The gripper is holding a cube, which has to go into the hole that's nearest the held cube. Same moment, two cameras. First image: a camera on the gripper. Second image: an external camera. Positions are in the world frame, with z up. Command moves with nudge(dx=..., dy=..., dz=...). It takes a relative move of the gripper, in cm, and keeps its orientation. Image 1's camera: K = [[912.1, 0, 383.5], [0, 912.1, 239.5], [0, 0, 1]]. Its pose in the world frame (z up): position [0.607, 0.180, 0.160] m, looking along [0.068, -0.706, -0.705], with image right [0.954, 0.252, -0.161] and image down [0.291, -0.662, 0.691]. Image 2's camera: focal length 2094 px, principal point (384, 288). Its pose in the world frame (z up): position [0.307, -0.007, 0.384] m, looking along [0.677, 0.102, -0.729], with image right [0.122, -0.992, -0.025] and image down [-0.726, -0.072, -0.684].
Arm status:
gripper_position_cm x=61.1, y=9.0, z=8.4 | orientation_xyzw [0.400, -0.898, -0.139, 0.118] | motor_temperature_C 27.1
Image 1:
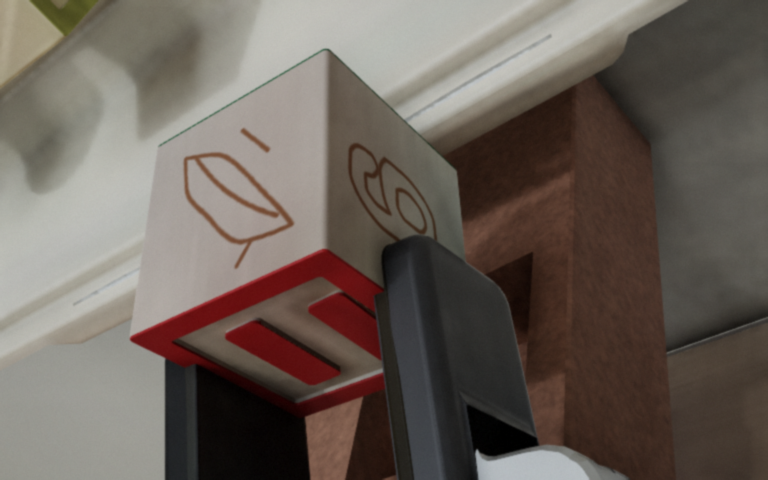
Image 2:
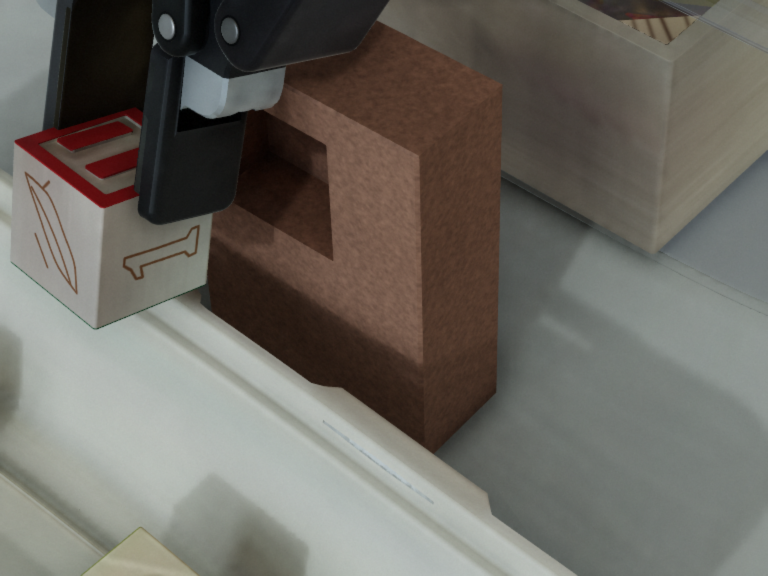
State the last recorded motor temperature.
27.1 C
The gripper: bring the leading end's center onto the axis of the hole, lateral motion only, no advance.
nudge(dx=-0.4, dy=-0.7, dz=-0.5)
